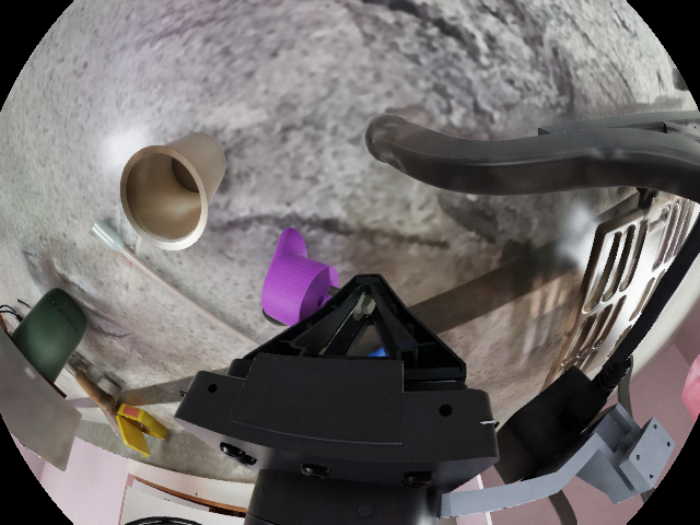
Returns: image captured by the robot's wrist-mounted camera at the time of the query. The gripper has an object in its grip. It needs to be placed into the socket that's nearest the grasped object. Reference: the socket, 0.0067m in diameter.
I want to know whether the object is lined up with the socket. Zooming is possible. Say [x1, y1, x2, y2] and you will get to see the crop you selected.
[290, 220, 400, 330]
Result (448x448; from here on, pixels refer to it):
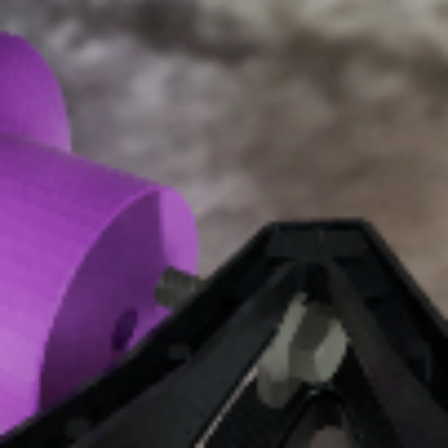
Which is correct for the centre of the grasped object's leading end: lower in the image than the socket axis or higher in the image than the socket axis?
higher
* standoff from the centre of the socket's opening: 2.8 mm
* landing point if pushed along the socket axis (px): (144, 277)
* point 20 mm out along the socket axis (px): (251, 382)
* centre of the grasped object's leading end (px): (161, 284)
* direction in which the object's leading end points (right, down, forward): [-0.85, -0.27, 0.45]
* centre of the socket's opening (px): (124, 329)
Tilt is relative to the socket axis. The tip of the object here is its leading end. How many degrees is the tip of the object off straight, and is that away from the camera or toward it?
5°, away from the camera
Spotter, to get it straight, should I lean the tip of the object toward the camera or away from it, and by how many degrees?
Toward the camera, 5°
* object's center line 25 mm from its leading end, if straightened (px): (325, 347)
